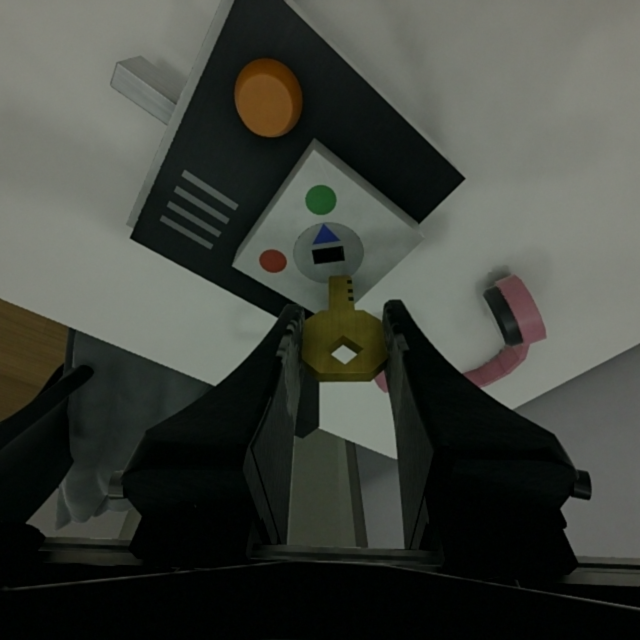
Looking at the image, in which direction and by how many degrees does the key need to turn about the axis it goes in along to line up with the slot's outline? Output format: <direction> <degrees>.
counterclockwise 7
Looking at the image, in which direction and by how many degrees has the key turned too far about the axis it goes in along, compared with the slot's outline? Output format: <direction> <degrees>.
clockwise 7
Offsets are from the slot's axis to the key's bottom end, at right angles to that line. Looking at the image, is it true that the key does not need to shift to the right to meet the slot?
Yes
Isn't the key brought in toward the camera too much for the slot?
No
